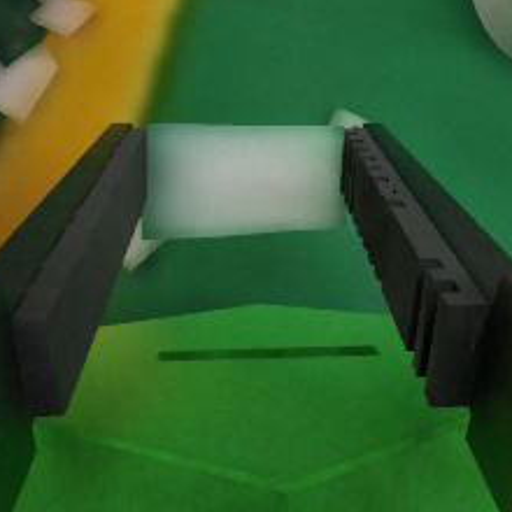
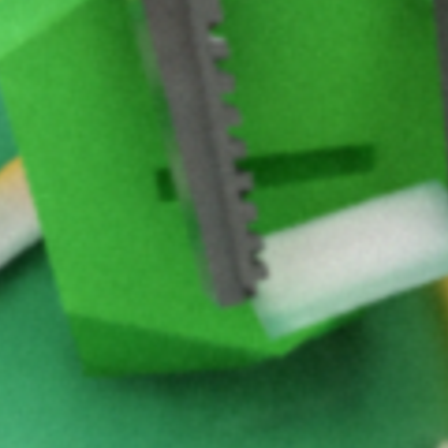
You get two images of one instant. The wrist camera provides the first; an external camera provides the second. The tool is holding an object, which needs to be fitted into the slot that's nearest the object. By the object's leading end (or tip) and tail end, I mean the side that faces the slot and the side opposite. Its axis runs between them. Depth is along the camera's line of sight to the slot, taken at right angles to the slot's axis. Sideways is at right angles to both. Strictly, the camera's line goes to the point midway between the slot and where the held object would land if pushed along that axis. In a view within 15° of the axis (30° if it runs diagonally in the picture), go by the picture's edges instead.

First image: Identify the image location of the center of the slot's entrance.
(268, 353)

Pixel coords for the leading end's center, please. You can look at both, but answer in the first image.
(246, 236)

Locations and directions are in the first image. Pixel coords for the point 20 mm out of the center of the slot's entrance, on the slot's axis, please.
(266, 245)

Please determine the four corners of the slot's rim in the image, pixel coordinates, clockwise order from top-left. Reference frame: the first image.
(159, 351), (373, 345), (381, 355), (153, 361)

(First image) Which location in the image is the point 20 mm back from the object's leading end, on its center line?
(244, 128)

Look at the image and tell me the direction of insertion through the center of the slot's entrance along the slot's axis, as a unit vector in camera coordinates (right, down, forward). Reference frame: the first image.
[0.01, 1.00, -0.03]

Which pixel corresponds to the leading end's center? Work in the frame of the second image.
(336, 217)

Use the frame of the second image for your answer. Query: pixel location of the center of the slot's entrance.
(272, 170)

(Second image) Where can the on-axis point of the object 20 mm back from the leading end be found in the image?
(387, 286)

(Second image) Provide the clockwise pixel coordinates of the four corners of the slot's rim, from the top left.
(154, 168), (376, 141), (374, 172), (159, 202)

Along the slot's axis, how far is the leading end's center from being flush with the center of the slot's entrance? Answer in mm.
22 mm

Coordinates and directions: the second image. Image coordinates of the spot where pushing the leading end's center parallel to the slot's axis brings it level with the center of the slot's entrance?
(292, 158)

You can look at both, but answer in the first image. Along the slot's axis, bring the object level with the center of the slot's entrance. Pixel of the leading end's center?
(248, 357)

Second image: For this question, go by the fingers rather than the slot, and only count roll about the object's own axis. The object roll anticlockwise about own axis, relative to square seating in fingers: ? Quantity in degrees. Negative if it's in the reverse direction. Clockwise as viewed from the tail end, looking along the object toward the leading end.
+9.0

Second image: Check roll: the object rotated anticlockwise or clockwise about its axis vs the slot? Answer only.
Anticlockwise

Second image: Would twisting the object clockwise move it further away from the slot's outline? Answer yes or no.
No

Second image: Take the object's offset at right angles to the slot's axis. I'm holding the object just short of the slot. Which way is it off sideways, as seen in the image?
Right.

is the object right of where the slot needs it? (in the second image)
yes

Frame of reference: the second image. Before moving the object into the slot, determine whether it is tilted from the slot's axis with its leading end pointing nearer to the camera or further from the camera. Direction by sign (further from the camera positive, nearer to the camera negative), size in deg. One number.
-1.4
